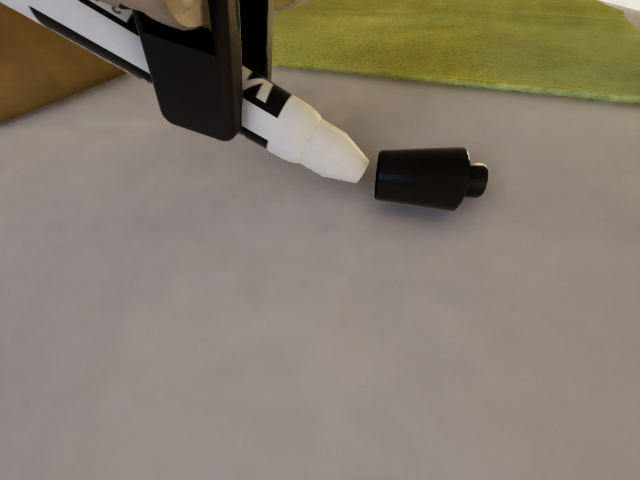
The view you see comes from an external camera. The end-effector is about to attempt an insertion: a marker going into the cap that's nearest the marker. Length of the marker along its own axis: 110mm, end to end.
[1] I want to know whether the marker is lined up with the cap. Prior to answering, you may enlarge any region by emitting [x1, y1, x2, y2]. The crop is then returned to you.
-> [220, 60, 410, 250]
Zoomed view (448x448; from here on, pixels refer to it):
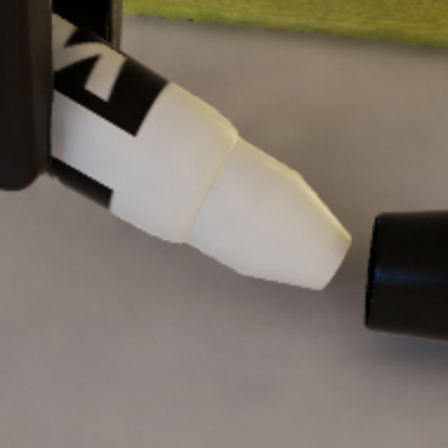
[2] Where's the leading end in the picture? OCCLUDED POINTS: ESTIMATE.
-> (334, 263)
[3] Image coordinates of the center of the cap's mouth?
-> (373, 272)
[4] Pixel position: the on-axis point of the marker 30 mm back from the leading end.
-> (131, 143)
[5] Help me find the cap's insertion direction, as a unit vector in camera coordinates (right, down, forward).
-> [0.99, 0.09, -0.12]
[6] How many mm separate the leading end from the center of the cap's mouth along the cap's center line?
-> 5 mm
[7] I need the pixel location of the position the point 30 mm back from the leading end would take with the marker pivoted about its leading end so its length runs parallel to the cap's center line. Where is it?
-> (116, 251)
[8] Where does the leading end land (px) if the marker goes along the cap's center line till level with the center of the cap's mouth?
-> (374, 265)
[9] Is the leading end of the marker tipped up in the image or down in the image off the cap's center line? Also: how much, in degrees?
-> down, 26°
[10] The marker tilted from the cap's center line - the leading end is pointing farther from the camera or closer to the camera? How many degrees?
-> farther, 11°
